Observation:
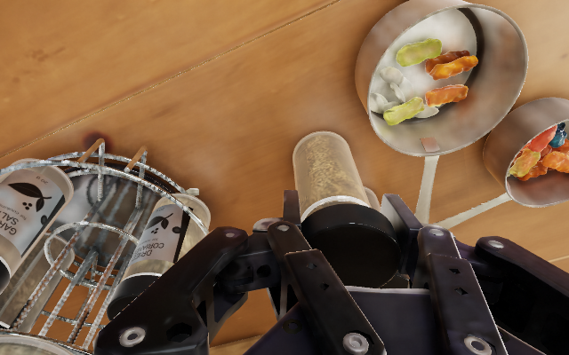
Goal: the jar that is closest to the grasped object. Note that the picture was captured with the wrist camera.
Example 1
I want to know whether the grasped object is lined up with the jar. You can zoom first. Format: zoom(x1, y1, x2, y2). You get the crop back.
zoom(240, 100, 470, 330)
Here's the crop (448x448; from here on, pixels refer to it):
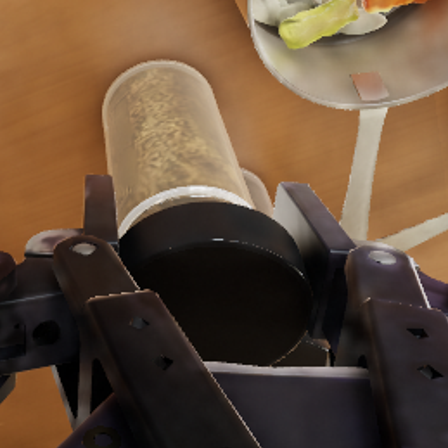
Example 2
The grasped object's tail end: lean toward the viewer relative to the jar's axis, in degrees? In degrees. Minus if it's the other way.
2
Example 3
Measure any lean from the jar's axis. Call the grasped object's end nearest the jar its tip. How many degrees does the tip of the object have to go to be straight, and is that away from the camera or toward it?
2°, toward the camera
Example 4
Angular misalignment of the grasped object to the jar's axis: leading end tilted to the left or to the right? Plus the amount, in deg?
4° right
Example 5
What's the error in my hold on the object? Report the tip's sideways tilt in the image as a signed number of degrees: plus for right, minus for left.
4°
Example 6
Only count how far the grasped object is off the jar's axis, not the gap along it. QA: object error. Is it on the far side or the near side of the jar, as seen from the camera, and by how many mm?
Near side, 23 mm
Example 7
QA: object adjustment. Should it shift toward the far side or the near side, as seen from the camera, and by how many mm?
Far side, 23 mm
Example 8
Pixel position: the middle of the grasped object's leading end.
[202, 276]
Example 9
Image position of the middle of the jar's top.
[189, 248]
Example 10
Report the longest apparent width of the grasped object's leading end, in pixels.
196
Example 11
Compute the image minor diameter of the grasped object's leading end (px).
138
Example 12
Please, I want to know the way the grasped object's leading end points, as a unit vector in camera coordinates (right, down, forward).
[0.04, -0.56, 0.82]
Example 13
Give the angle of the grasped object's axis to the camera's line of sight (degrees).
46
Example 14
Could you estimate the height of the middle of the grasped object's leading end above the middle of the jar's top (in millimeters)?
32
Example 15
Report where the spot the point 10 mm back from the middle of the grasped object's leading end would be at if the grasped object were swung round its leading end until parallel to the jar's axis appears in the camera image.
[210, 309]
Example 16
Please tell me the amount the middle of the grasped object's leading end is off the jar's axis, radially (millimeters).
23
